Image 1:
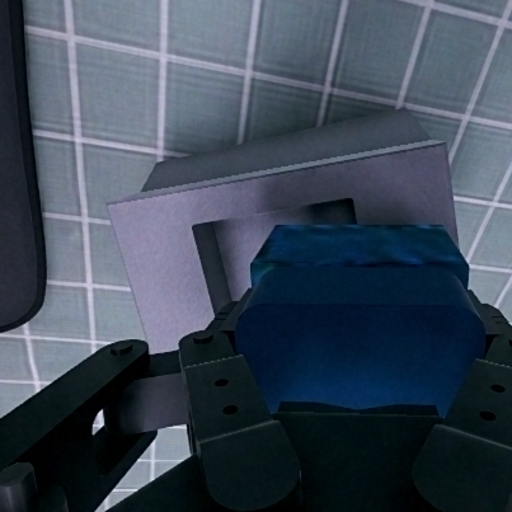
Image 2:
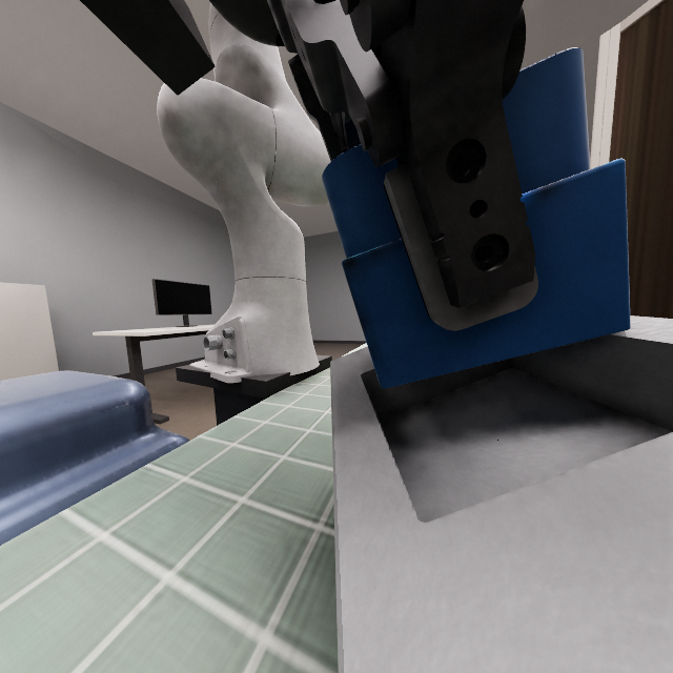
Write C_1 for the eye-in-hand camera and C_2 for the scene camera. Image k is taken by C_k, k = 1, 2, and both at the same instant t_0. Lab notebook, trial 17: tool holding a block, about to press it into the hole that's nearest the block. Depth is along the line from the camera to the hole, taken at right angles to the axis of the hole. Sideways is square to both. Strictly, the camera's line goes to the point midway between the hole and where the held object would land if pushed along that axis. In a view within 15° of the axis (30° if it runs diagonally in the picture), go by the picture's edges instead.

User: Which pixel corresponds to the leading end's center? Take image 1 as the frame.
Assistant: (358, 301)

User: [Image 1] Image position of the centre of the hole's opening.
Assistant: (287, 288)

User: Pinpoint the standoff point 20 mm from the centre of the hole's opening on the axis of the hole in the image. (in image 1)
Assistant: (278, 309)

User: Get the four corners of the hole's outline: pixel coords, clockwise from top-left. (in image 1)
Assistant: (190, 224), (352, 197), (379, 349), (228, 370)

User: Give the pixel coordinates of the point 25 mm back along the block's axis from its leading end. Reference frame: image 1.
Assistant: (358, 335)

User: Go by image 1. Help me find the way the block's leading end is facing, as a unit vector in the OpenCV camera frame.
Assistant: [0.06, -0.29, 0.95]

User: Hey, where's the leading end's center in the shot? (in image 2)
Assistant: (450, 333)

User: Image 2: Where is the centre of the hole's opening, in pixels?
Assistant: (478, 373)

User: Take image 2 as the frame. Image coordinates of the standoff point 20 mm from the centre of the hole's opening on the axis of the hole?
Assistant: (459, 308)

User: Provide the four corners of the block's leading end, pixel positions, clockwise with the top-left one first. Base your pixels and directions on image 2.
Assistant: (372, 335), (490, 300), (634, 329), (381, 390)

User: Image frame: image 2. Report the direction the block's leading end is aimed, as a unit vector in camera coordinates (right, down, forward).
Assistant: [0.32, 0.92, 0.22]

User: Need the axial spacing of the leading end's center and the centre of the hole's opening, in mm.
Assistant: 3.7 mm

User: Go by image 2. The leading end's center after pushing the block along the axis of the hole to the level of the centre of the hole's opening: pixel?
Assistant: (453, 341)

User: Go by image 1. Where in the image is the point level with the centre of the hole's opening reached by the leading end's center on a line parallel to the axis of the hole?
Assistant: (358, 297)

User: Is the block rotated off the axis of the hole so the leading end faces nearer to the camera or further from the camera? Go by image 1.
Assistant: nearer

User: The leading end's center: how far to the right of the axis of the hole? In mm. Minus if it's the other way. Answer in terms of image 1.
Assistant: +28.5

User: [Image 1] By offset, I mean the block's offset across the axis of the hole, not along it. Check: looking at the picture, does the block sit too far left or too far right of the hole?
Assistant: Too far right

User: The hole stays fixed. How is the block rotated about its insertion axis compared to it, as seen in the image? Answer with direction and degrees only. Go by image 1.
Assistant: clockwise 9 degrees

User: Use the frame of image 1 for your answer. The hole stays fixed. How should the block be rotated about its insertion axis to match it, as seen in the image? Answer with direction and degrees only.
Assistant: counterclockwise 9 degrees

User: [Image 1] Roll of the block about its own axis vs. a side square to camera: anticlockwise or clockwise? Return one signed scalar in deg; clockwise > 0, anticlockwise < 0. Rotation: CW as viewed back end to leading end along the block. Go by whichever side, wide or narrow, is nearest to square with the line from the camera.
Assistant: 0

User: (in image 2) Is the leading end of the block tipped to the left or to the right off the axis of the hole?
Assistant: left
